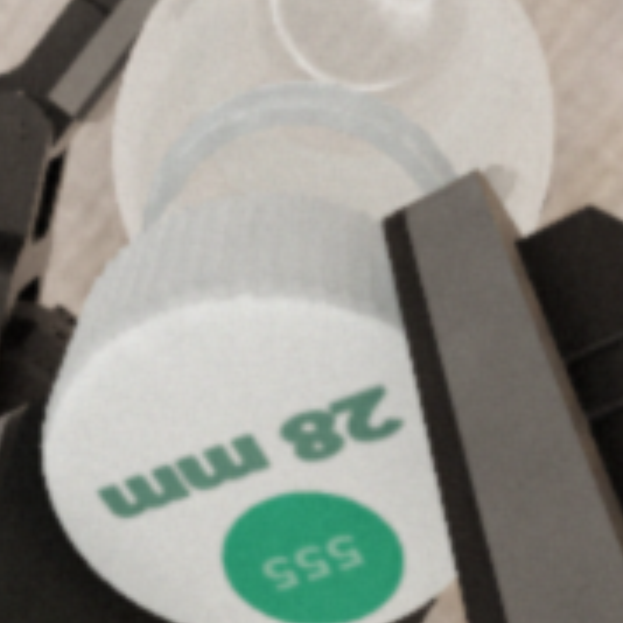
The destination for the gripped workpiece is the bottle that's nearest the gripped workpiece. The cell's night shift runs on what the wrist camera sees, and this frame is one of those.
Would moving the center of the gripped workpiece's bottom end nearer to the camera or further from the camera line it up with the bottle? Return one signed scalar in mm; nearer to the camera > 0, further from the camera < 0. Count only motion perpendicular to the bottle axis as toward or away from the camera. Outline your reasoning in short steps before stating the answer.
Leading end at (275, 370), bottle at (287, 316)
Gap along the axis ≈ 5.2 mm
Pushed straight on, it lands at (282, 341)
Its miss has a component of 25.9 px further from the camera
Scale that way ≈ 11.14 px/mm
Offset = 25.9 / 11.14 = 2.3 mm
Final answer: 2.3

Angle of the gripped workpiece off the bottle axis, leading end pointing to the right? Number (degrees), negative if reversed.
-6

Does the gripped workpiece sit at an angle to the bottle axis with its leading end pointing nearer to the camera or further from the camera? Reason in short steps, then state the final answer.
Leading end at (275, 370)
10 mm back along its center line: (266, 457)
If it were straight, that would be at (257, 438)
The difference has a component of 16.7 px further from the camera
At about 12.84 px/mm, that's 16.7 / 12.84 = 1.3 mm
Its tail end leans asin(1.3 / 10) = 7° that way, so its leading end points nearer to the camera
Final answer: nearer
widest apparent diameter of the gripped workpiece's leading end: 402 px
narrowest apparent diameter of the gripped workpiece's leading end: 332 px
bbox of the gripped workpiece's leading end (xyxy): [77, 190, 479, 522]
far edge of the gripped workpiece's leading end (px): (233, 517)
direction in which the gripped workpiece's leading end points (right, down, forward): [0.08, -0.44, 0.89]
